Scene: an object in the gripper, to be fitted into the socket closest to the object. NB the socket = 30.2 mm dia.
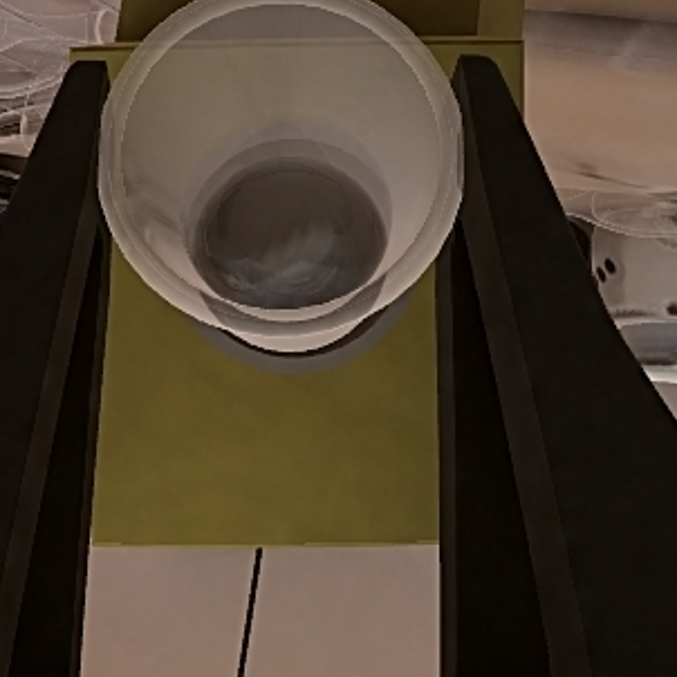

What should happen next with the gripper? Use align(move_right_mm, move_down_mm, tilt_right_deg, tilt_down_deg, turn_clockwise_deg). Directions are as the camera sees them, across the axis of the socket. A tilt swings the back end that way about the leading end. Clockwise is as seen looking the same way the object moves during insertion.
align(0.4, 0.7, 1, 22, 0)
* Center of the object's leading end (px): (290, 258)
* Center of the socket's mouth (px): (294, 249)
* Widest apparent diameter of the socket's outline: 223 px
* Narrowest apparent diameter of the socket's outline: 218 px
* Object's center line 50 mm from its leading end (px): (280, 151)

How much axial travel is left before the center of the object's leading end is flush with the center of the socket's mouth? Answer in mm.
Hard to tell from nearly end-on: about 0 to 15 mm. A look from the side would settle it.
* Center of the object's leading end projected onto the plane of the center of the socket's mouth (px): (290, 245)
